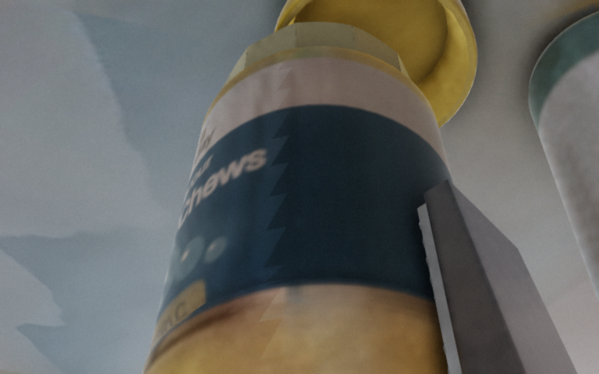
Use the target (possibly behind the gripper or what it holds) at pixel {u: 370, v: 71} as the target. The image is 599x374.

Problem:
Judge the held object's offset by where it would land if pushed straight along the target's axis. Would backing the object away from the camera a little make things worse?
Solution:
Yes
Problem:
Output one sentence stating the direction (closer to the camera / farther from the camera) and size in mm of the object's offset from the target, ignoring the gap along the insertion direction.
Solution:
The object is 3.7 mm farther from the camera.
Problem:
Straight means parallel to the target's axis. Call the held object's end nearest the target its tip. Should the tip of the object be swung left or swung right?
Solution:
It should be swung right.
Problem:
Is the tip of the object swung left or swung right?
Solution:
It's swung left.
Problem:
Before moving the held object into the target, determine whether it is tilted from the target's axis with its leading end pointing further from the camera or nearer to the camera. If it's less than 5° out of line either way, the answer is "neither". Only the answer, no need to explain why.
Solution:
neither
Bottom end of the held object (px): [318, 107]
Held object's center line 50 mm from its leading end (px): [321, 233]
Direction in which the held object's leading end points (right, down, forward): [0.01, -0.66, 0.75]
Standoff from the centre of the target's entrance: 12.8 mm
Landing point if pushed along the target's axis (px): [319, 82]
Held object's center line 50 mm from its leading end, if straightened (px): [309, 235]
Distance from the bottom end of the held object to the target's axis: 15.4 mm
